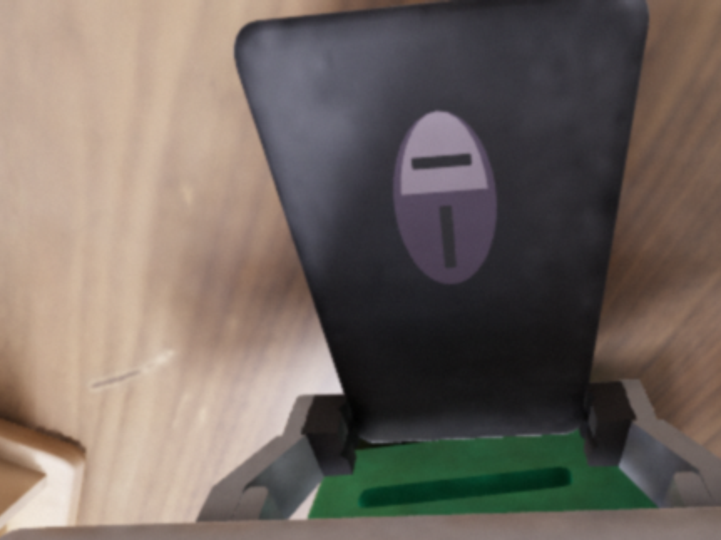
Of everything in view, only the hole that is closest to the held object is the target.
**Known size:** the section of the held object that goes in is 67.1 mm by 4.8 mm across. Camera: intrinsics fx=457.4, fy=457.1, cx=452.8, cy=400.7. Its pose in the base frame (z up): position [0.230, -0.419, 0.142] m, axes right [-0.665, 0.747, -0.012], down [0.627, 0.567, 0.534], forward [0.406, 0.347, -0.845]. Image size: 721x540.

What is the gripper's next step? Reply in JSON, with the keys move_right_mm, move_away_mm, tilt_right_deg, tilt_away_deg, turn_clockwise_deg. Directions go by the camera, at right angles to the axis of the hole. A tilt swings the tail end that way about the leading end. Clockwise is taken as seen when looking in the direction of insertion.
{"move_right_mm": -4.9, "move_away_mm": 2.8, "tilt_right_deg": -3, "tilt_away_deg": 12, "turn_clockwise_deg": -1}
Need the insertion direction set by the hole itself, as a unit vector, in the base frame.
[0.63, 0.77, 0.00]
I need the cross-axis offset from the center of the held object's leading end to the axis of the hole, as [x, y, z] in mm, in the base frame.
[4.0, -3.3, -2.3]
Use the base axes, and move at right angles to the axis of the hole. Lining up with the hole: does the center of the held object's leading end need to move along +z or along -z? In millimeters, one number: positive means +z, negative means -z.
-2
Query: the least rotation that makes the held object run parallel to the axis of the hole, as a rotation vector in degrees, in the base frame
[9, -7, 4]
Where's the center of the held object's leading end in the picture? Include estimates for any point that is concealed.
(469, 435)
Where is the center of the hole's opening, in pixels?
(463, 487)
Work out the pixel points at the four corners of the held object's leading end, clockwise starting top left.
(368, 435), (572, 426), (574, 436), (366, 445)
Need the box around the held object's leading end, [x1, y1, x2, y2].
[366, 426, 574, 445]
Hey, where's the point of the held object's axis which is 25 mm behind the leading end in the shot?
(463, 372)
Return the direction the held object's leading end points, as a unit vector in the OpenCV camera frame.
[0.08, 0.72, 0.69]
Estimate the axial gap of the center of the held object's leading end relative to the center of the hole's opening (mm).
23
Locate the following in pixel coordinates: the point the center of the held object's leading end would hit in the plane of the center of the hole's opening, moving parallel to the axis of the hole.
(478, 490)
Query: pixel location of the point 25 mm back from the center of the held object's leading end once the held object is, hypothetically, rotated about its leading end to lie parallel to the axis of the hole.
(456, 363)
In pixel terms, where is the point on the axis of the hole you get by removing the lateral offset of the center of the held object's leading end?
(452, 433)
